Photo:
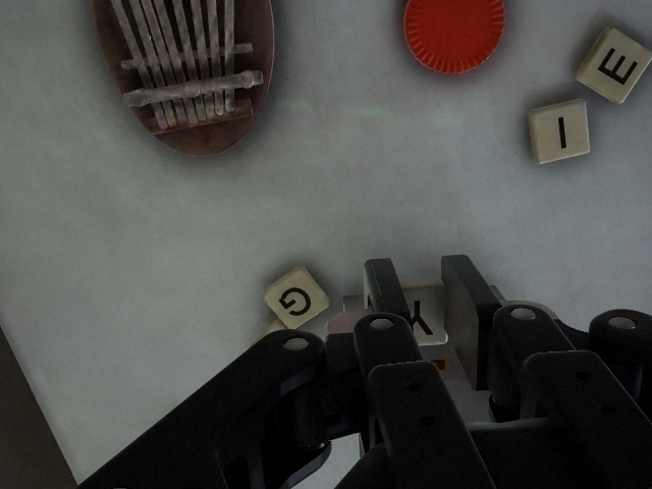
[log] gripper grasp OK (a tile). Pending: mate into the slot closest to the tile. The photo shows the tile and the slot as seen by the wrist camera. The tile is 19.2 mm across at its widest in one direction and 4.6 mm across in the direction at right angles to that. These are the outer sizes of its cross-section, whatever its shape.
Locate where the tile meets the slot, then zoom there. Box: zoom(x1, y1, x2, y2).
zoom(330, 260, 500, 430)
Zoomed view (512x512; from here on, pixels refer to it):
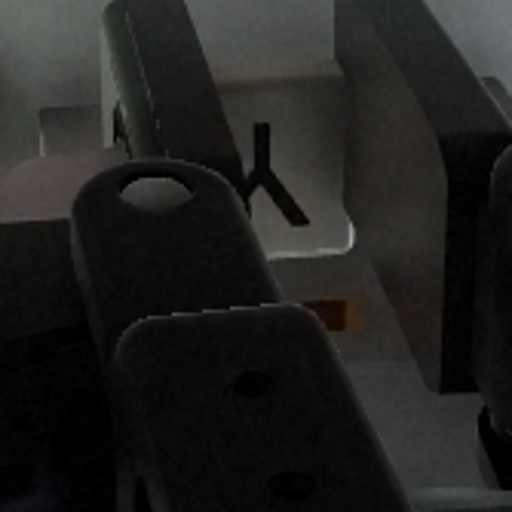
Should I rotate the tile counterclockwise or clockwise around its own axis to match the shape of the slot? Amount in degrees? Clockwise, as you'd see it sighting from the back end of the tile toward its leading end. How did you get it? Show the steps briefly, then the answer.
Across its leading end, its midline runs from (154, 258) to (350, 245)
Matched to the slot, that would run from (153, 257) to (351, 246)
So it's rolled about 1° counterclockwise
=> Clockwise, 1°
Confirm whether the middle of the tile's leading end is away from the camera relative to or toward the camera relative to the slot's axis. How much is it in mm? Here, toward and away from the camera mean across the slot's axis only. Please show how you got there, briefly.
Leading end at (252, 252), slot at (250, 321)
Gap along the axis ≈ 9.2 mm
Pushed straight in, it lands at (254, 335)
Its miss has a component of 14.0 px toward the camera
Scale that way ≈ 5.27 px/mm
Offset = 14.0 / 5.27 = 2.7 mm
=> Toward, 2.7 mm
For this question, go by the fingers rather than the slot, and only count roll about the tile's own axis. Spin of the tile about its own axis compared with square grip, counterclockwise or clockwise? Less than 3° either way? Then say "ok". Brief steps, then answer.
Across its leading end, its midline runs from (154, 258) to (350, 245)
Square in the fingers, that would run from (154, 258) to (350, 246)
So it's rolled about 1° counterclockwise
=> ok
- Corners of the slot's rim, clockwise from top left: (144, 313), (345, 298), (358, 329), (151, 344)
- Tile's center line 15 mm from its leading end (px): (254, 112)
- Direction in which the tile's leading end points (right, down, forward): [0.04, 0.93, 0.36]
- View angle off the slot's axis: 59°
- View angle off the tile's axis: 60°
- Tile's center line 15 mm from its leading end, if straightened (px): (250, 110)
